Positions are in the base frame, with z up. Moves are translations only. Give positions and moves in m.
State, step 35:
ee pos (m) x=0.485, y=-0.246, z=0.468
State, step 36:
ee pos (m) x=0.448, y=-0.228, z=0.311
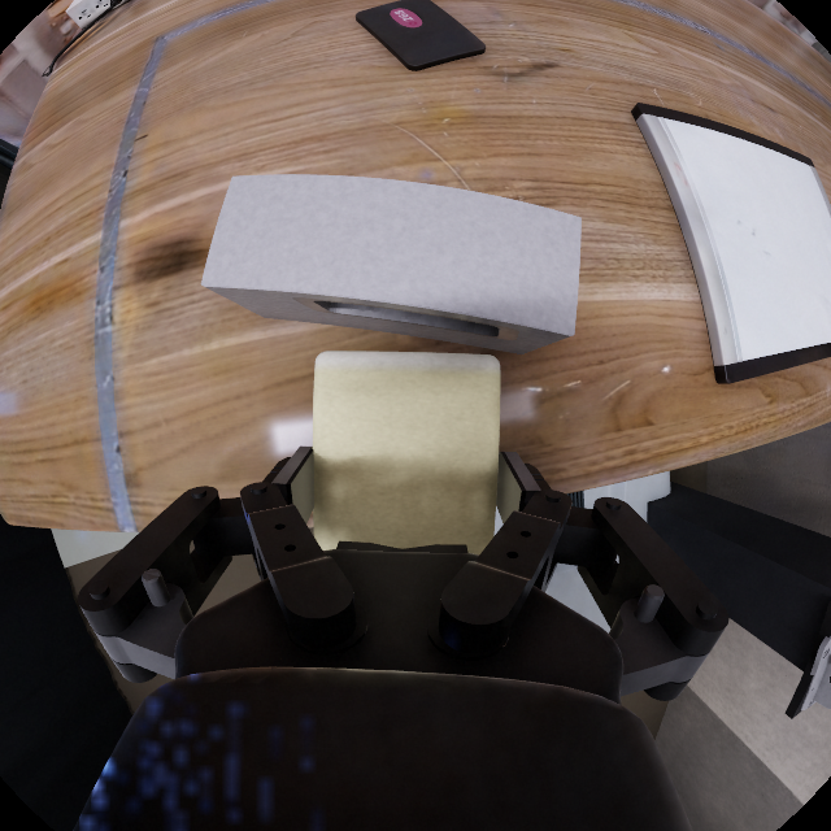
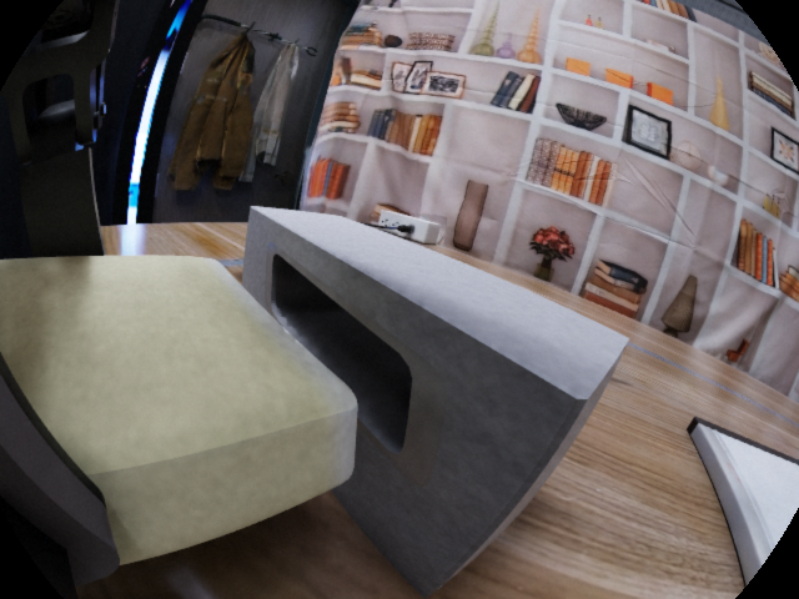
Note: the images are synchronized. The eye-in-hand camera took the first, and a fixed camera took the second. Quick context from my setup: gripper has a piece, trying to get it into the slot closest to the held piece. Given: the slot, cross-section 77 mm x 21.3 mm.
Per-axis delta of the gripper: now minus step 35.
x=-0.037, y=0.018, z=-0.157
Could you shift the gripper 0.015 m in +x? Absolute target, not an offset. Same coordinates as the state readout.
x=0.463, y=-0.228, z=0.311
